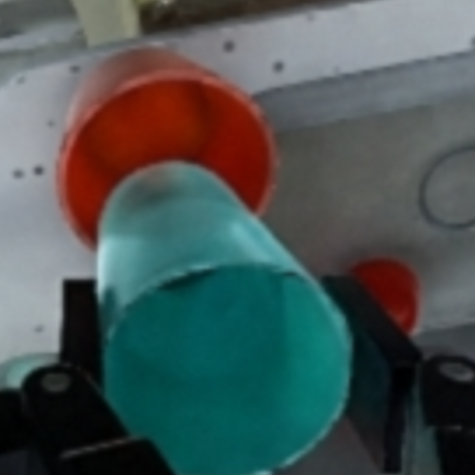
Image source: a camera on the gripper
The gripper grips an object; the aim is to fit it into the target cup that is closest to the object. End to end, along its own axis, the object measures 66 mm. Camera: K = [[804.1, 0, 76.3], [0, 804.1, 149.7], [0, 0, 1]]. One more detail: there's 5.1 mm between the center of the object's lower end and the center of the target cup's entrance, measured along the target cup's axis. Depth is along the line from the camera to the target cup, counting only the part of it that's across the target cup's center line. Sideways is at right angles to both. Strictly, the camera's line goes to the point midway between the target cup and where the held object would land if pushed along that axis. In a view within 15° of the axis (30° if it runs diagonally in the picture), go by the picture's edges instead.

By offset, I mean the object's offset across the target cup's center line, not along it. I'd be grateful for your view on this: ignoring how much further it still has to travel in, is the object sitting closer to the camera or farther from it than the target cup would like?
farther
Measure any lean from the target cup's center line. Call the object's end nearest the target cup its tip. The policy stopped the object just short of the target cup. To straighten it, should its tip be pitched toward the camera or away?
Its tip should be pitched toward the camera.
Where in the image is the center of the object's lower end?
(169, 226)
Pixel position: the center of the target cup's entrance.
(168, 177)
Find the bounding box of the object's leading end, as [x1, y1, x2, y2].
[98, 160, 239, 288]
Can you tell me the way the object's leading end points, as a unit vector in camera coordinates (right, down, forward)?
[-0.05, -0.33, 0.94]
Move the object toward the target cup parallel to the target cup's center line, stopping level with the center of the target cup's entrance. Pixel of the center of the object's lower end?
(165, 216)
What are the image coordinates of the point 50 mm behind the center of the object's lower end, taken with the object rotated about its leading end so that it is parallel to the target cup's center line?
(215, 348)
